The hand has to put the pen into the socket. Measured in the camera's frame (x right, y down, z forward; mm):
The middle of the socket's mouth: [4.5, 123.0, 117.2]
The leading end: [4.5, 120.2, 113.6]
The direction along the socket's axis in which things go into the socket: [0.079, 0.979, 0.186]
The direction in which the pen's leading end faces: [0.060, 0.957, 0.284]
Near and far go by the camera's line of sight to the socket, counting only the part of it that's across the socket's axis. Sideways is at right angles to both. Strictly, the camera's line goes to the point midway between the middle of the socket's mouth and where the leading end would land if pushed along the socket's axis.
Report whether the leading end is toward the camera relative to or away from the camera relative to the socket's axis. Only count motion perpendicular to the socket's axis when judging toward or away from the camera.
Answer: Toward
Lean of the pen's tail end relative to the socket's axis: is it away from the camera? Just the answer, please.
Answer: No
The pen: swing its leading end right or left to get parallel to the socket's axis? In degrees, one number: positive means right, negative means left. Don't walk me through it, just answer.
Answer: 1
